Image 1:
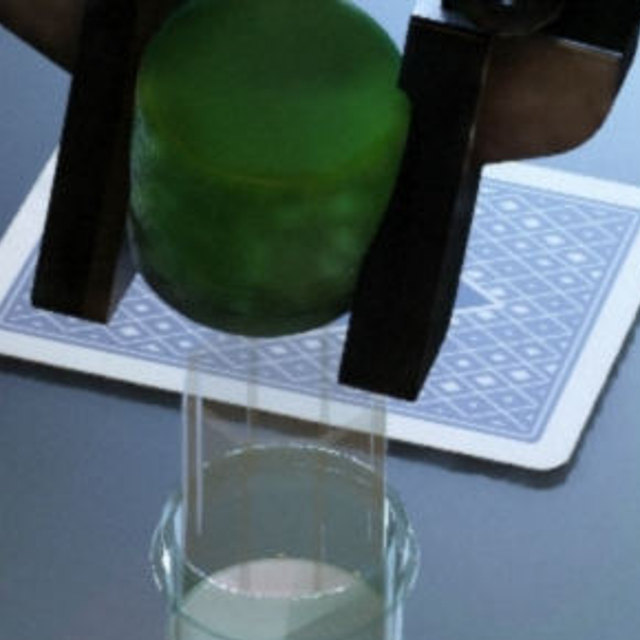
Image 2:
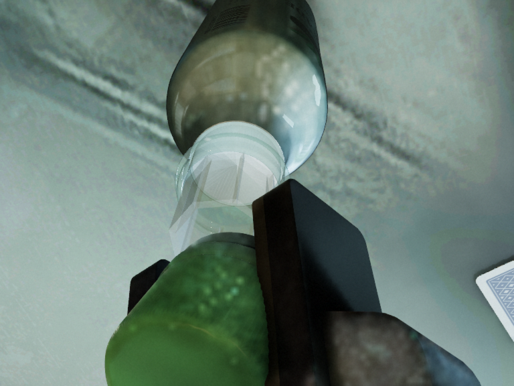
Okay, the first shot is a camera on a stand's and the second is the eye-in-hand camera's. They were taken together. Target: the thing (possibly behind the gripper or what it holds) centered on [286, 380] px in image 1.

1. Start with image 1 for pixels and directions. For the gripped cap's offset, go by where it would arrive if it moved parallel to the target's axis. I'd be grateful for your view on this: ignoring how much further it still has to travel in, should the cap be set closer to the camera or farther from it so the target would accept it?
closer
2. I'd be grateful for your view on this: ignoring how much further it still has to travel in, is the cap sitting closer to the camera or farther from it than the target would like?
farther
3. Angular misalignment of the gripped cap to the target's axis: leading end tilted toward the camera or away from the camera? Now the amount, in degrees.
Away, 15 degrees
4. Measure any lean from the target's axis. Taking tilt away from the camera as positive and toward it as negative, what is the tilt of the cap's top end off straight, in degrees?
-15°
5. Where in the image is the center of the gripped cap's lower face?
[258, 231]
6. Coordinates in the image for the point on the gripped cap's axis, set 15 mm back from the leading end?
[269, 133]
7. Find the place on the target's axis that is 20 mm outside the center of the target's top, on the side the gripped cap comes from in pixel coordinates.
[286, 214]
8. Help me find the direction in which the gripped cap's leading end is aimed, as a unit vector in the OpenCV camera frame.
[-0.09, 0.56, 0.82]
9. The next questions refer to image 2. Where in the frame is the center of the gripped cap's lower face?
[242, 298]
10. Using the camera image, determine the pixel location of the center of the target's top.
[222, 244]
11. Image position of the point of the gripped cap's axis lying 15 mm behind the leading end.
[207, 356]
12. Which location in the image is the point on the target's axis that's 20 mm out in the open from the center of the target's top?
[208, 317]
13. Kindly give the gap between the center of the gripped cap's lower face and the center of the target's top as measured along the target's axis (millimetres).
14.8 mm
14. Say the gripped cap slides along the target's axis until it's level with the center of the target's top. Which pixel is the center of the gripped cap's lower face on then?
[247, 246]
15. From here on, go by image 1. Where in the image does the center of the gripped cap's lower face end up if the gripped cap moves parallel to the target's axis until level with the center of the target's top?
[258, 353]
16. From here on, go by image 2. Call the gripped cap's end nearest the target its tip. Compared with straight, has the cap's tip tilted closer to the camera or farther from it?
Farther from the camera.
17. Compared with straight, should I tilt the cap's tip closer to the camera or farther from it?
Closer to the camera.
